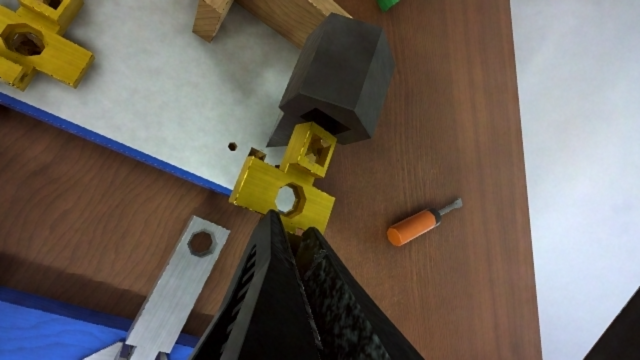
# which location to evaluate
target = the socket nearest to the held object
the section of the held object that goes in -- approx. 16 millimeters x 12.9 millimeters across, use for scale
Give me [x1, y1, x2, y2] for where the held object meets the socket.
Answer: [240, 70, 420, 250]
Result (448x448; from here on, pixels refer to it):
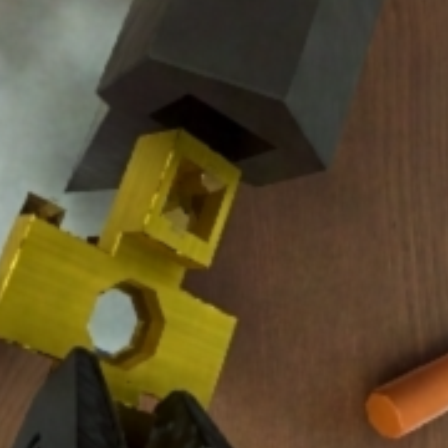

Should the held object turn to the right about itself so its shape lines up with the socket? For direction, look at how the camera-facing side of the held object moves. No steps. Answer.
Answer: No

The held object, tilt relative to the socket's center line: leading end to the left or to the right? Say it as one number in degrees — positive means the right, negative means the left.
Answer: 0

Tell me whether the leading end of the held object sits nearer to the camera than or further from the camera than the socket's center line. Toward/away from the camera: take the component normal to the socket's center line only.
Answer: Further

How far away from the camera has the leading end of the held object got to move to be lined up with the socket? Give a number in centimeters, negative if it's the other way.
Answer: -0.5

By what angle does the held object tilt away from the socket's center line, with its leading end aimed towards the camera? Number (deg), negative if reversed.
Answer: 1

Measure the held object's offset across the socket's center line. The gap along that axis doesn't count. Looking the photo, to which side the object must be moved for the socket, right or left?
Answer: Right

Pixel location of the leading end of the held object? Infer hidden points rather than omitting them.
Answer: (190, 153)

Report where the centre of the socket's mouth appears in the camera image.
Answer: (210, 131)

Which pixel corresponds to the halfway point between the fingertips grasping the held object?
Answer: (121, 394)

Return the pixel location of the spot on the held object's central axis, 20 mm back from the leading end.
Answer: (155, 251)

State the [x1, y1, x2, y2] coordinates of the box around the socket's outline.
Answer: [146, 92, 278, 164]

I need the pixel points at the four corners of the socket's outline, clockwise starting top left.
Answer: (146, 115), (189, 92), (278, 148), (228, 164)

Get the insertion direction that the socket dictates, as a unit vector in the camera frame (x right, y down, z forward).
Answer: [0.32, -0.92, 0.23]

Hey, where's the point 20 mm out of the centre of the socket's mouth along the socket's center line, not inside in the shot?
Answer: (174, 231)

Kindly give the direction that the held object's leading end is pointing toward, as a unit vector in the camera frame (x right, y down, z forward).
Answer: [0.32, -0.92, 0.22]

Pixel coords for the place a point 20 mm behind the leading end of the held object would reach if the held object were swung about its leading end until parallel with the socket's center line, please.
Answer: (154, 251)

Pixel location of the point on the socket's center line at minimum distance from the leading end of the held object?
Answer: (204, 147)

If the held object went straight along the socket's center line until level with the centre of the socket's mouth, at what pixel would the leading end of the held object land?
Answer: (196, 137)

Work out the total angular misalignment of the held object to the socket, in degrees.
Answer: 1°
